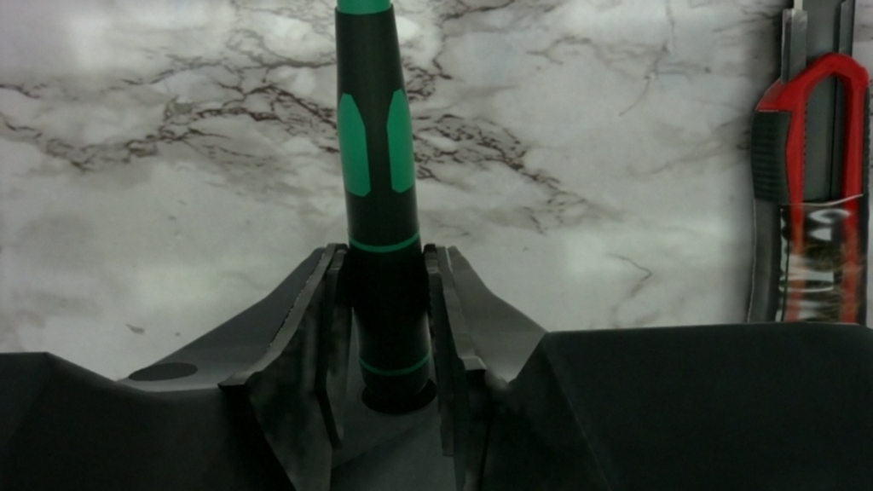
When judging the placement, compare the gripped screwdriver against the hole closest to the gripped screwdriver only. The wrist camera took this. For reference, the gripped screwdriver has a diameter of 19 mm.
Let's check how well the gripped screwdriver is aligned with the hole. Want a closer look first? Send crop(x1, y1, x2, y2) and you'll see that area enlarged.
crop(170, 101, 560, 491)
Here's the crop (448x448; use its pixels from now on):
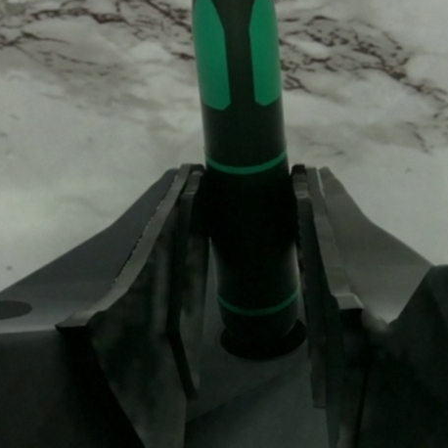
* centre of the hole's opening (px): x=263, y=334
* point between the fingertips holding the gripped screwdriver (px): x=247, y=167
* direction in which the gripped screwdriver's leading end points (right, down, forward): [0.03, 0.82, 0.57]
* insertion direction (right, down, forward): [0.06, 0.95, 0.31]
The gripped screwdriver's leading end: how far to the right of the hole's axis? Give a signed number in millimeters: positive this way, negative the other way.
-0.3
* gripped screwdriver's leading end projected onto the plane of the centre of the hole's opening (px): x=261, y=328
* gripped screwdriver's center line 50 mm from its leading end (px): x=245, y=141
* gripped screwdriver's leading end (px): x=260, y=319
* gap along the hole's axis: 2.2 mm
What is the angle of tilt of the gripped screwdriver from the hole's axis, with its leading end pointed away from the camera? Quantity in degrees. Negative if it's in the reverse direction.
17.2
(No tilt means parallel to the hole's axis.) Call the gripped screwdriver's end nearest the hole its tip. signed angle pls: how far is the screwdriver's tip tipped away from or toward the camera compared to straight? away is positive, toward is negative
+17.2°
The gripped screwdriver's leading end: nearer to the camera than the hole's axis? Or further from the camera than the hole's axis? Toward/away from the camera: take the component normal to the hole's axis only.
further
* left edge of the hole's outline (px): x=219, y=339
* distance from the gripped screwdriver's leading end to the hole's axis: 3.1 mm
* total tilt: 17.2 degrees
